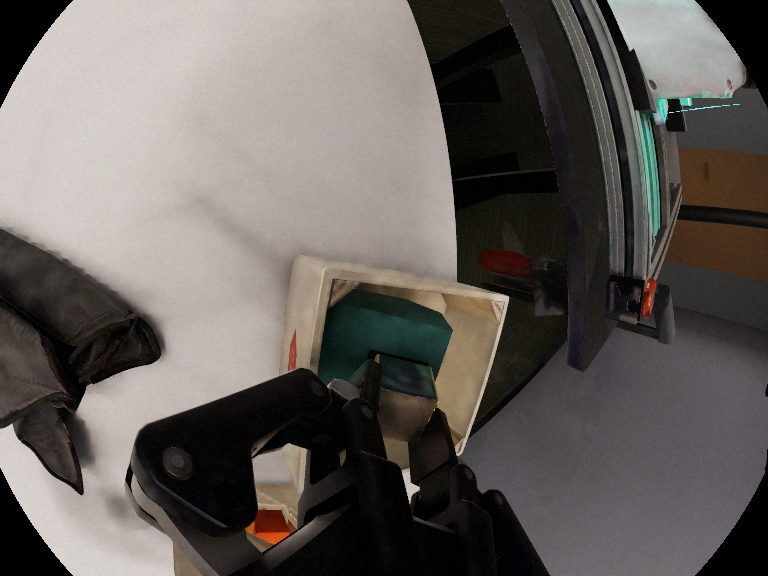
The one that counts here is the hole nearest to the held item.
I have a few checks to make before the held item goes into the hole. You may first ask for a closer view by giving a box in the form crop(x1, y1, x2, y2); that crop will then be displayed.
crop(280, 300, 450, 470)
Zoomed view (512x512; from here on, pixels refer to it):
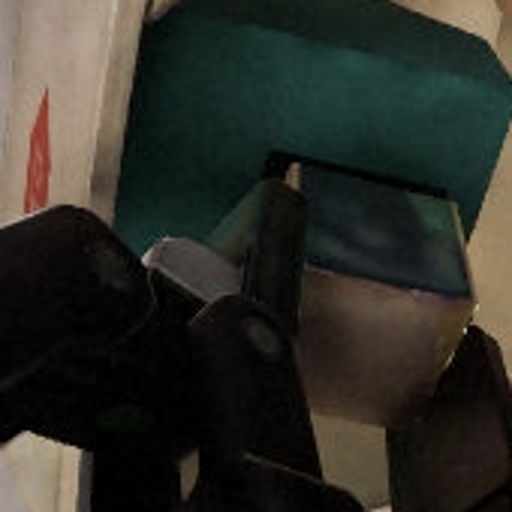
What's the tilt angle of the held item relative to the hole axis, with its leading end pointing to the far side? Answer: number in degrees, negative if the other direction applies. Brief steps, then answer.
If it were straight, the held item would be seen about 29° from end-on
It's seen about 36° from end-on
Its rear end leans 36 - 29 = 7° to the far side, so its leading end points to the near side
=> -7
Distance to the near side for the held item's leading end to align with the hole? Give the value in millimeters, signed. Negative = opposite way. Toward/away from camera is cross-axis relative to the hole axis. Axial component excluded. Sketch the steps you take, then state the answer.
Leading end at (349, 248), hole at (336, 248)
Gap along the axis ≈ 4.2 mm
Pushed straight in, it lands at (348, 237)
Its miss has a component of 10.6 px to the near side
Scale that way ≈ 4.88 px/mm
Offset = 10.6 / 4.88 = 2.2 mm
=> -2.2
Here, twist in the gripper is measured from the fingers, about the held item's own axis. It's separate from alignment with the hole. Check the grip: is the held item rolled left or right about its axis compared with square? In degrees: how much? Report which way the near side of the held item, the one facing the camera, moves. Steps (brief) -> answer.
Across its leading end, its midline runs from (268, 228) to (427, 266)
Square in the fingers, that would run from (285, 202) to (409, 290)
So it's rolled about 25° left
=> Left, 25°
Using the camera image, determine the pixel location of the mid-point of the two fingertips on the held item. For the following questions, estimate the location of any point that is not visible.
(349, 294)
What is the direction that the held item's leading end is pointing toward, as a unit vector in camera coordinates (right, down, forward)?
[0.01, -0.30, 0.95]
